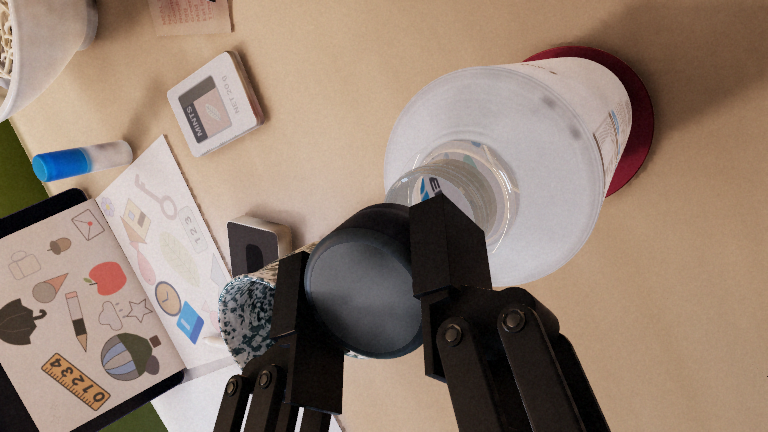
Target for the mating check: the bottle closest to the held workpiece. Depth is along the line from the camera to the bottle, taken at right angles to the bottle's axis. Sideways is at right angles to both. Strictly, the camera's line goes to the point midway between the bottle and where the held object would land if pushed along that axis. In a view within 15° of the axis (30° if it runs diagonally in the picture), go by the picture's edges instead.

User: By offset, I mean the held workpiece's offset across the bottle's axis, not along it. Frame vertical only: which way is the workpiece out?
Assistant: Toward the bottom
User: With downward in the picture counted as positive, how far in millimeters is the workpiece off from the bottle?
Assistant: +3 mm
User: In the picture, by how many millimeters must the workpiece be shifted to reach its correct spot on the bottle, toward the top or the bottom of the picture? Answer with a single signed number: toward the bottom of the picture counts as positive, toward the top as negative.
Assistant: -3 mm
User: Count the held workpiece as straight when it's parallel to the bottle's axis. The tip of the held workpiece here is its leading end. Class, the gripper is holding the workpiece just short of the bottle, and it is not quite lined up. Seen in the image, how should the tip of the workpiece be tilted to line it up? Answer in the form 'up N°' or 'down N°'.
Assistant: down 5°
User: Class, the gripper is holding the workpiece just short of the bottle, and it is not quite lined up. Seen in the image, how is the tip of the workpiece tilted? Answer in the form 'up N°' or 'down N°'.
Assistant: up 5°
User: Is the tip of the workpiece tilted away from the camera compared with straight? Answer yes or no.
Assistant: yes
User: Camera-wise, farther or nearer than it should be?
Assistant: Farther
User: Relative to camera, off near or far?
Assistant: Far
